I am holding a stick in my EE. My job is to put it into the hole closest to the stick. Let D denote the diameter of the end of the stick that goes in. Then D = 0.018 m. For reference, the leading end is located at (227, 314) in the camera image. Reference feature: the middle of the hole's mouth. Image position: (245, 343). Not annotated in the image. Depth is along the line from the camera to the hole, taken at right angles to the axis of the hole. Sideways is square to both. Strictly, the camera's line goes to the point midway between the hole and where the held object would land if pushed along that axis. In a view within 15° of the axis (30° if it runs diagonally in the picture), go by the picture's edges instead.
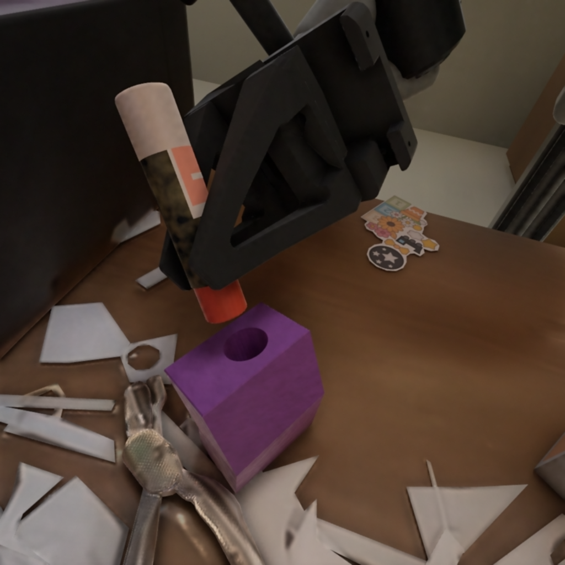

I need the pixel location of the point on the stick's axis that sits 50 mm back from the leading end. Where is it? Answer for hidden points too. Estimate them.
(179, 188)
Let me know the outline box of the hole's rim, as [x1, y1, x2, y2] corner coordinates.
[223, 327, 268, 361]
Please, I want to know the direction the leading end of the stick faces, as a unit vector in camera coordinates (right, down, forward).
[0.30, 0.91, 0.28]
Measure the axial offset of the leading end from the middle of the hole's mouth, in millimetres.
13.9 mm
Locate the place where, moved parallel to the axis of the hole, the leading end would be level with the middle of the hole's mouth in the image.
(237, 339)
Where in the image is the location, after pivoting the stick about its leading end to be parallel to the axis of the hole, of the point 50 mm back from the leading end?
(179, 194)
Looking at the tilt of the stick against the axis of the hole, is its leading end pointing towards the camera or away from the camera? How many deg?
Towards, 17.7°
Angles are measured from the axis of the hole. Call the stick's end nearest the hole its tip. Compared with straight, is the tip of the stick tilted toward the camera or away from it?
The tip is tilted 17.7° toward the camera.
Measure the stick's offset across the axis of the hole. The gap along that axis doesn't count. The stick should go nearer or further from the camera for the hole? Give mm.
Nearer, 4.6 mm.
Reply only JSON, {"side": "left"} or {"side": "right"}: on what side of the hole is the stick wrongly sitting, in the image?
{"side": "left"}
